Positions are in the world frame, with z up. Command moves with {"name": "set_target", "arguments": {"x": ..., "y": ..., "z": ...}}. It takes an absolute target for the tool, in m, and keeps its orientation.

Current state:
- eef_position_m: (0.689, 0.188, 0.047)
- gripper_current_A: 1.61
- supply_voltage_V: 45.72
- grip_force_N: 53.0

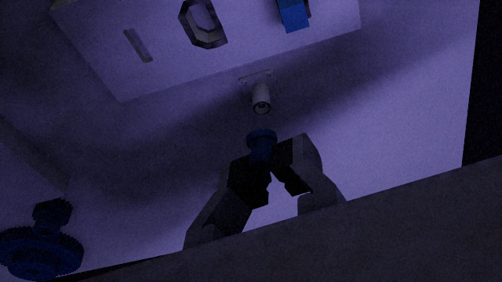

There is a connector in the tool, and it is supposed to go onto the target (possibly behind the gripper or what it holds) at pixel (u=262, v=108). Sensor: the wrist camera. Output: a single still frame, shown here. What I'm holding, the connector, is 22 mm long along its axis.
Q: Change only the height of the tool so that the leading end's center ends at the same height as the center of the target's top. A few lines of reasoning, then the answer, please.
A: Now at (0.689, 0.188, 0.047)
Move by (0.000, 0.000, -0.018)
x: 0.689 + 0.000 = 0.689
y: 0.188 + 0.000 = 0.188
z: 0.047 - 0.018 = 0.029
=> {"name": "set_target", "arguments": {"x": 0.689, "y": 0.188, "z": 0.029}}
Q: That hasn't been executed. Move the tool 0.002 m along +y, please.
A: {"name": "set_target", "arguments": {"x": 0.689, "y": 0.190, "z": 0.047}}
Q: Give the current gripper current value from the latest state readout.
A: 1.61 A
